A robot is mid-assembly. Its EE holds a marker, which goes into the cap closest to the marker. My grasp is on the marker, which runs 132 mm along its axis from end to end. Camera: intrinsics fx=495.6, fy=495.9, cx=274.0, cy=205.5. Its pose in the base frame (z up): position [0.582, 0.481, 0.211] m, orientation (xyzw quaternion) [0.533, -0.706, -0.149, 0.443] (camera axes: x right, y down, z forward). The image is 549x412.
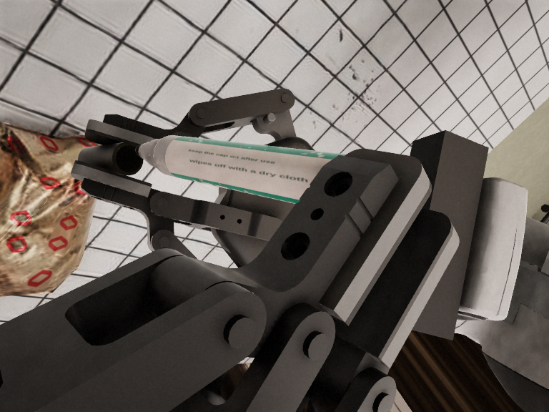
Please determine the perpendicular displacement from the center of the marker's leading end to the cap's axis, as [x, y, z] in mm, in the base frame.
[-6.8, -5.7, 1.5]
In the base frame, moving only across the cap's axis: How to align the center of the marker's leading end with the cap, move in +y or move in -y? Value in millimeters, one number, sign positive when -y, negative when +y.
+5.7
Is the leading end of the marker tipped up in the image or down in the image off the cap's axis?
Up
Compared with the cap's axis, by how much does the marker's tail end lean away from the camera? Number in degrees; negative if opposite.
-1
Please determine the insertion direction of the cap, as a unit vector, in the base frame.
[-0.50, 0.40, -0.77]
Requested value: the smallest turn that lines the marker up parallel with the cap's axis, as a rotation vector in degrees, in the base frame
[4, 5, 0]
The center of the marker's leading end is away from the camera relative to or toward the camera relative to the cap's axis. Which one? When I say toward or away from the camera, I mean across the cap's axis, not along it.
Toward
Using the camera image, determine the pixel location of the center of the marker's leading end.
(136, 149)
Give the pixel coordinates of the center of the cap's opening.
(128, 158)
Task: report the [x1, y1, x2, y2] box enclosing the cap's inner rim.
[116, 145, 141, 172]
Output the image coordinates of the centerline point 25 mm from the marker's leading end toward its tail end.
(166, 154)
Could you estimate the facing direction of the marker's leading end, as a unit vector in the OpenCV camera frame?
[-0.68, -0.16, 0.71]
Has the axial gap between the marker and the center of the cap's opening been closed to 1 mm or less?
No
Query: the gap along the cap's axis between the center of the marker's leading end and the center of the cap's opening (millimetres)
22.8
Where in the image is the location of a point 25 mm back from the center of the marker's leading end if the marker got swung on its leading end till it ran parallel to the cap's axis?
(167, 148)
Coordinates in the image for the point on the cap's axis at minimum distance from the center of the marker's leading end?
(153, 158)
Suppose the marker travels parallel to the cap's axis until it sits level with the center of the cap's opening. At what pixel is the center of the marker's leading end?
(112, 151)
